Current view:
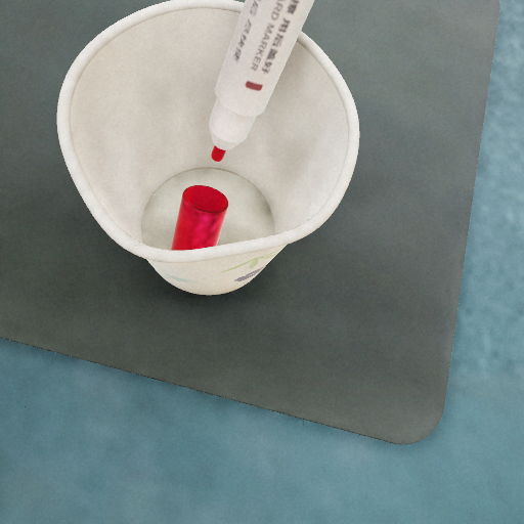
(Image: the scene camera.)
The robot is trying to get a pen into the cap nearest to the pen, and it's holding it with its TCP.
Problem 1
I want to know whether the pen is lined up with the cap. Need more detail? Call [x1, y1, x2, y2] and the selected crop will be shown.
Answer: [110, 50, 290, 230]
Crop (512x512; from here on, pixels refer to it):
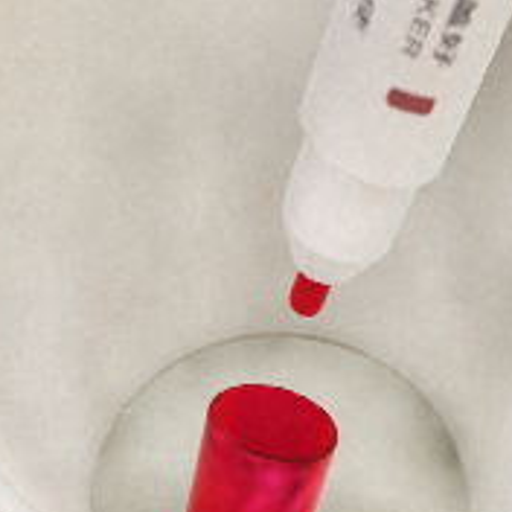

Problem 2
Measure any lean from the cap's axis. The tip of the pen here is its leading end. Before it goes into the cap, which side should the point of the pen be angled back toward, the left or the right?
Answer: It should be angled back toward the right.

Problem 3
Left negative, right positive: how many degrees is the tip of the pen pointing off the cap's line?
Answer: -6°

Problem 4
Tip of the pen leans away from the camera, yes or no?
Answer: Yes

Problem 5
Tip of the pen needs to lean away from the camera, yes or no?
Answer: No

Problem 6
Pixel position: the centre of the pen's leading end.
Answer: [302, 309]

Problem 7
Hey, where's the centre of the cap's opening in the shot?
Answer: [274, 421]

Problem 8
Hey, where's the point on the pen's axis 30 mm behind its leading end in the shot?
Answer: [393, 84]

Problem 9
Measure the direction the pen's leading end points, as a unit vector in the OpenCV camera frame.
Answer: [-0.36, 0.53, 0.77]

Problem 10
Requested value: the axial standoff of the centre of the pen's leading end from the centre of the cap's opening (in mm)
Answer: 15.1 mm

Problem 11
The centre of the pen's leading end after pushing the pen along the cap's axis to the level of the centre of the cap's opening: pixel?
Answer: [274, 420]

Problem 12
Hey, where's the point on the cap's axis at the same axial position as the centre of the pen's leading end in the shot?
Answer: [302, 310]
